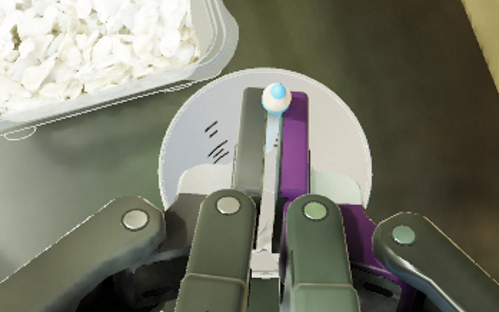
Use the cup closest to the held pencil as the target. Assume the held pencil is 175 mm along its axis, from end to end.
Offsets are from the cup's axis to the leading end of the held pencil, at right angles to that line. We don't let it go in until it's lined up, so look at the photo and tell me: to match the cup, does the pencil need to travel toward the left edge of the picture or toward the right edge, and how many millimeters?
Toward the right edge, 2 mm
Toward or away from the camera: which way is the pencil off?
Away from the camera
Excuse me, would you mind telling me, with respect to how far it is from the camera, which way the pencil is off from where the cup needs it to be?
Too far from the camera
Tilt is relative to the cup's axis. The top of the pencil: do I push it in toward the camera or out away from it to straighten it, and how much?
Out away from the camera, 12 degrees
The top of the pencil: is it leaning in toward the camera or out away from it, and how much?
In toward the camera, 12 degrees
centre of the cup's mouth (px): (266, 166)
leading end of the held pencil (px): (264, 146)
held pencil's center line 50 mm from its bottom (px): (267, 136)
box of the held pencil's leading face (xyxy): [257, 138, 272, 153]
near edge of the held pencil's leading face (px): (264, 153)
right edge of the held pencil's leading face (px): (272, 147)
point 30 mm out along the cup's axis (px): (268, 149)
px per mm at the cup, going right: 2.2
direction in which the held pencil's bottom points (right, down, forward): [-0.06, 0.16, 0.98]
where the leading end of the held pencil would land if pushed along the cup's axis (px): (264, 146)
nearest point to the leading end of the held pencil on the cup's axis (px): (266, 166)
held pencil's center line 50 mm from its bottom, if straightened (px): (268, 111)
